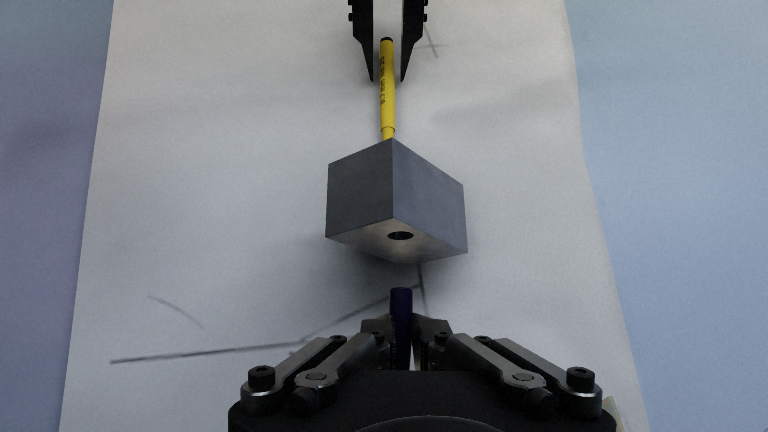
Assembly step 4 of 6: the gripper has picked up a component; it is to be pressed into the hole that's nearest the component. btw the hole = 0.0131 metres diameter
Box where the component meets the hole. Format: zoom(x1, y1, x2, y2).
zoom(270, 212, 490, 432)
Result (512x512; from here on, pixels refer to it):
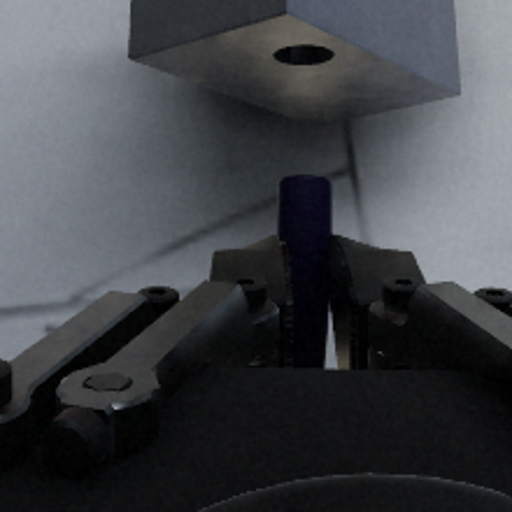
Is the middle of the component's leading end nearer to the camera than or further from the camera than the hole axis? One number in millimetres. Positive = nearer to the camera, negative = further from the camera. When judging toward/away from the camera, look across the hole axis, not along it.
0
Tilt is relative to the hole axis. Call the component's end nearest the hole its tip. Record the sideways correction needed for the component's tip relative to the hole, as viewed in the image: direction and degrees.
Left, 2°
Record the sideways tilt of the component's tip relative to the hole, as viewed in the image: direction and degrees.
Right, 2°
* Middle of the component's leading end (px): (305,180)
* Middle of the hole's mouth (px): (303,55)
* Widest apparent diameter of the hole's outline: 61 px
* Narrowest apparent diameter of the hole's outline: 21 px
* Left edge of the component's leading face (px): (278,179)
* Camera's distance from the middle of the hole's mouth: 23.6 cm
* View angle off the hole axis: 70°
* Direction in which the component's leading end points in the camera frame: [0.02, -0.93, 0.35]
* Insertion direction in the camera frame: [-0.01, -0.93, 0.38]
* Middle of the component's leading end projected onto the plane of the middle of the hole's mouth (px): (302,55)
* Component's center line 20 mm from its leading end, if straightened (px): (307,279)
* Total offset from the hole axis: 0 mm
